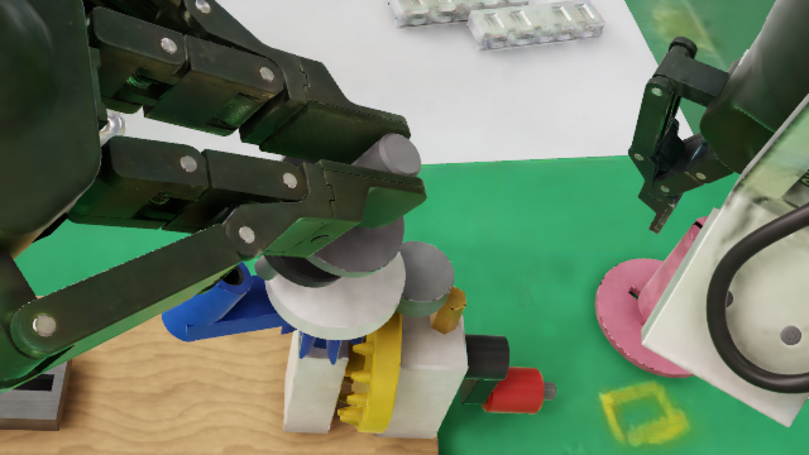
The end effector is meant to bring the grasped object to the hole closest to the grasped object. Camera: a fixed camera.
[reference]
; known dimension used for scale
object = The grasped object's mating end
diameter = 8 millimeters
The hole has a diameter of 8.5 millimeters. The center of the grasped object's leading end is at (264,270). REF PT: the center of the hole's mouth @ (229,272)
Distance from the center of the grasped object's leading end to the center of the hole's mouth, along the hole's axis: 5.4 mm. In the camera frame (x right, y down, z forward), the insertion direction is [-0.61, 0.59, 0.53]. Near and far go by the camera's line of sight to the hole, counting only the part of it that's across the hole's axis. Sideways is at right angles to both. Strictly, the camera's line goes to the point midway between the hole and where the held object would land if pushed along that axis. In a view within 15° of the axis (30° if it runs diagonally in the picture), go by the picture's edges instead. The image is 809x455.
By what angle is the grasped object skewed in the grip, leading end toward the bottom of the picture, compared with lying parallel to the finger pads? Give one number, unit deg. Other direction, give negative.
0
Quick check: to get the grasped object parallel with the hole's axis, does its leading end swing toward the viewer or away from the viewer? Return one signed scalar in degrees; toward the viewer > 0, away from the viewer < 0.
+13
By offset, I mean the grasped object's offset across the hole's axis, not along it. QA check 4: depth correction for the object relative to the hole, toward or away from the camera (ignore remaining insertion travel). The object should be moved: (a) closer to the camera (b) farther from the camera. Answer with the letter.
a
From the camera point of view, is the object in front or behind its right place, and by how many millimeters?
Behind, 5.9 mm
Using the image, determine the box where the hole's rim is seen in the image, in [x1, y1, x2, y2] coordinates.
[217, 261, 241, 283]
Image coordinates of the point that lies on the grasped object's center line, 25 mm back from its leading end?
(302,238)
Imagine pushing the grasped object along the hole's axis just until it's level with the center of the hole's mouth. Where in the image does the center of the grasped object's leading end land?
(255,279)
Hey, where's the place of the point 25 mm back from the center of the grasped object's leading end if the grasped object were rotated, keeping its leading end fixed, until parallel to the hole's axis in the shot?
(306,225)
